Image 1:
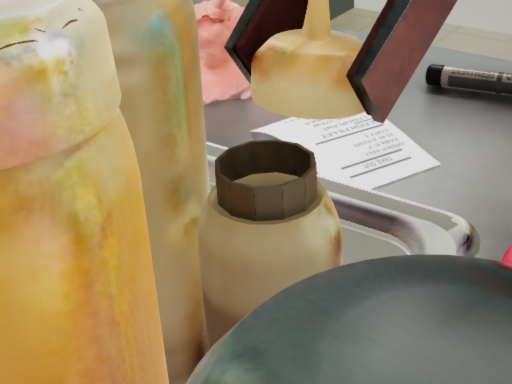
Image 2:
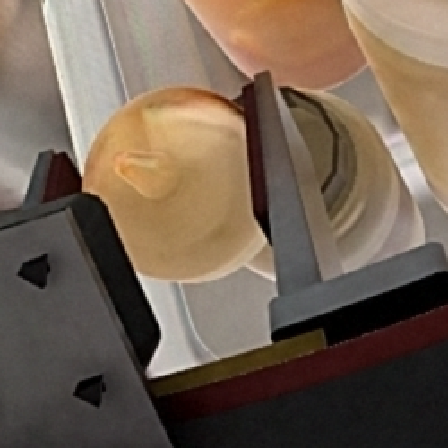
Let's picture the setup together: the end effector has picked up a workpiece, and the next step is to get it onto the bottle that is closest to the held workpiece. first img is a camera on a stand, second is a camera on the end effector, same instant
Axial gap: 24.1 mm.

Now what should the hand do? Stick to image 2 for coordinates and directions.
Swing the workpiece's back end 6 deg up in the image, pivoting on its leading end. Shift the workpiece 11 mm right and 13 mm up in the image. Then slide it straight on.

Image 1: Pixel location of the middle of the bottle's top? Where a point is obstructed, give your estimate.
(265, 162)

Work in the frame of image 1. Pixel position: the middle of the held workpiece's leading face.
(312, 97)

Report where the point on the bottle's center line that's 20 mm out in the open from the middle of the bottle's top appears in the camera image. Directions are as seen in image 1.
(262, 110)

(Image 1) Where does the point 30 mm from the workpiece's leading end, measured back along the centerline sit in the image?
(317, 10)

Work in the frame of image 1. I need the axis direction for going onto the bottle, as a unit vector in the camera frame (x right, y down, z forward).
[0.05, 0.86, 0.50]

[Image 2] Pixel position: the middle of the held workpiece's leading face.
(192, 189)

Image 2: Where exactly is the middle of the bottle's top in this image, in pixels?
(266, 154)

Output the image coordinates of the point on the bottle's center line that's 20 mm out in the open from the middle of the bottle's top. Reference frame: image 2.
(244, 132)

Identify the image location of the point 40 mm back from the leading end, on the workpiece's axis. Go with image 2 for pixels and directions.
(122, 162)

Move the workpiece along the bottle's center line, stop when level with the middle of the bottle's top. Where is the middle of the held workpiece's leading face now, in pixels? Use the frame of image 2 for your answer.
(224, 210)

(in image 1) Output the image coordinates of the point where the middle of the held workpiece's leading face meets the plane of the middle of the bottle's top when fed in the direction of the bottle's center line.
(314, 160)

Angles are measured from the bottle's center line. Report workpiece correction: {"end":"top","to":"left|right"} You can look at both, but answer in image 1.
{"end":"top","to":"left"}

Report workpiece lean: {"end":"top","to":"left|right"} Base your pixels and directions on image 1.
{"end":"top","to":"right"}
